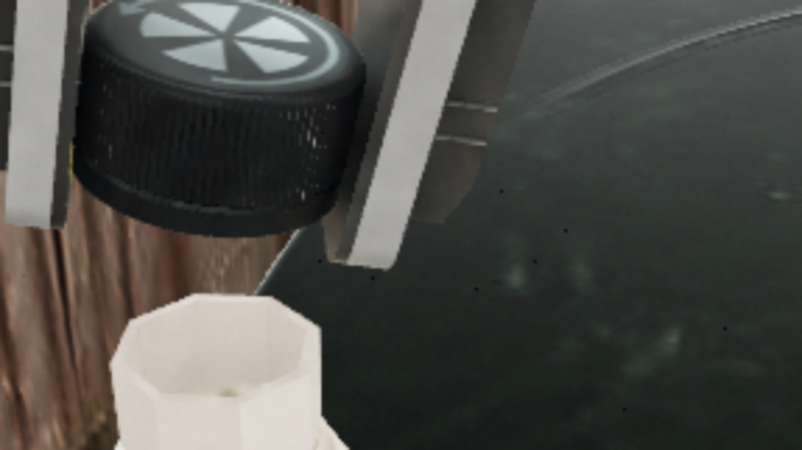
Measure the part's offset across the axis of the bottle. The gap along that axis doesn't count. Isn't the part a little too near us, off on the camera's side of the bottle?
No
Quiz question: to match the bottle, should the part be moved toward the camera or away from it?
Toward it
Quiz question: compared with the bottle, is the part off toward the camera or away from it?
Away from it
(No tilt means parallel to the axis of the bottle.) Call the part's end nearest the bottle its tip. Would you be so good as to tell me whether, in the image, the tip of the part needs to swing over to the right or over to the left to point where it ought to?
It needs to swing 13° over to the right.
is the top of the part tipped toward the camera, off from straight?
yes
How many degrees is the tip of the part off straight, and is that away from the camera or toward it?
3°, away from the camera
